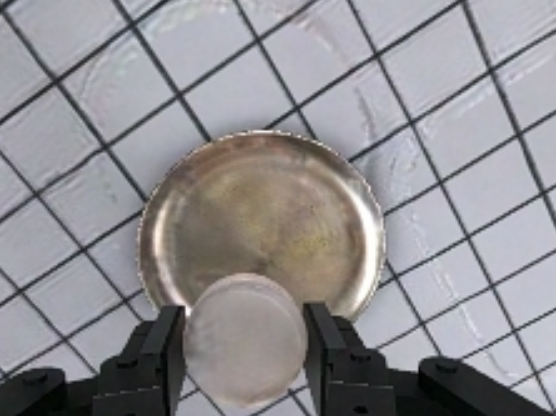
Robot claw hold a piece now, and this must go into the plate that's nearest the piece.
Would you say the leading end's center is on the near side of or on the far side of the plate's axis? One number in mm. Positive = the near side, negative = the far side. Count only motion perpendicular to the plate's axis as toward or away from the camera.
17

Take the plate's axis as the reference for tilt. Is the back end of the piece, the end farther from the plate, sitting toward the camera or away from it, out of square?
Toward the camera

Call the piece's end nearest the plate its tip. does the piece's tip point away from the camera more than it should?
yes
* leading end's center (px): [245, 330]
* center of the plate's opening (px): [264, 257]
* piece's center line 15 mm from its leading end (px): [245, 343]
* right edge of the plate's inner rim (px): [383, 251]
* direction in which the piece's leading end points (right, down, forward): [-0.05, -0.10, 0.99]

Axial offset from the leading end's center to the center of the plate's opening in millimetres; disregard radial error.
Hard to tell from this far: roughly 97 to 124 mm. A closer look would settle it.
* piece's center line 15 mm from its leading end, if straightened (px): [245, 356]
